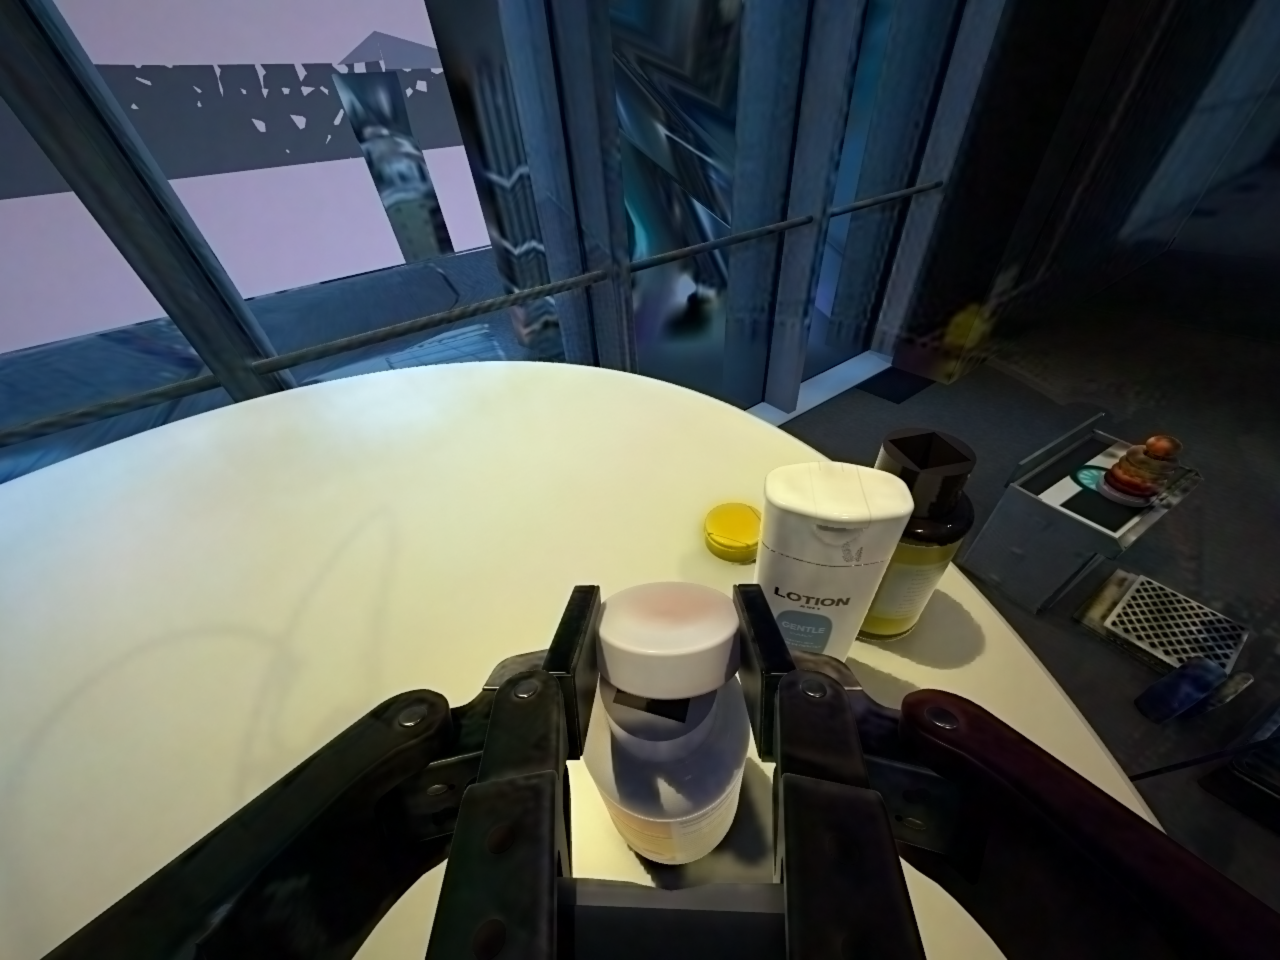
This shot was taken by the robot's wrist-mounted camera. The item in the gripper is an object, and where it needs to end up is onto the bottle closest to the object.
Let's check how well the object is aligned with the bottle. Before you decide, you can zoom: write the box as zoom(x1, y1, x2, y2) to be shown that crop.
zoom(530, 500, 830, 800)
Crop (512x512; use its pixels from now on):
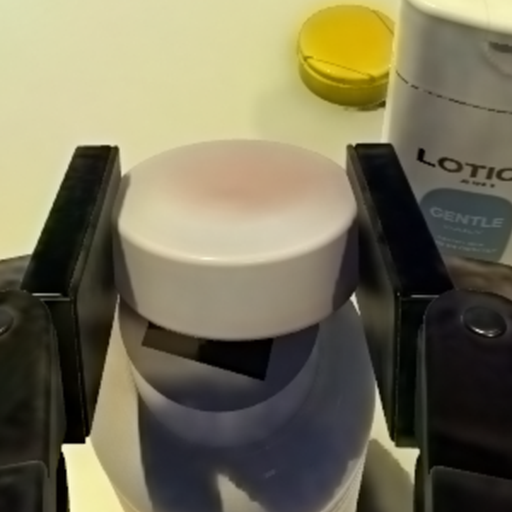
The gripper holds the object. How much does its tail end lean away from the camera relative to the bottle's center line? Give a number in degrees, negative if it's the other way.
29
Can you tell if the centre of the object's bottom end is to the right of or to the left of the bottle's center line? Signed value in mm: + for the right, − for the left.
3.7
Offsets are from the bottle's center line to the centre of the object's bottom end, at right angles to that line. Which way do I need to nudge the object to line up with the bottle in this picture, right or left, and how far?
Left, 3.7 mm
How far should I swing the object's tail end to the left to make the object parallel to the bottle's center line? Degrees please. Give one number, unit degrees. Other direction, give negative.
3
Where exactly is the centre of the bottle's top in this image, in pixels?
(218, 300)
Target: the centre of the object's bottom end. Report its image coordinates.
(236, 259)
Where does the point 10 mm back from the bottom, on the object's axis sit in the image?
(233, 201)
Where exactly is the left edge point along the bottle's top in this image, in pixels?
(117, 311)
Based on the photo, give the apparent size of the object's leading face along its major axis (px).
251
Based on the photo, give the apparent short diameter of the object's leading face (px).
145
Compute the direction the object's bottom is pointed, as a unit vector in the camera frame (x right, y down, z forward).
[0.06, 0.98, 0.18]
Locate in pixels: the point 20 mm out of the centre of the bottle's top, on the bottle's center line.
(210, 238)
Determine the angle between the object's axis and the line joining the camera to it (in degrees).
58
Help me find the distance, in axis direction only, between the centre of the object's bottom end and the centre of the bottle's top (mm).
13.0
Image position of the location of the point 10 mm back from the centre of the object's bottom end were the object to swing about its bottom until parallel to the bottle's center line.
(233, 225)
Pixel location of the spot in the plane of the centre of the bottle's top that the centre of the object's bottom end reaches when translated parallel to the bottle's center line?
(239, 297)
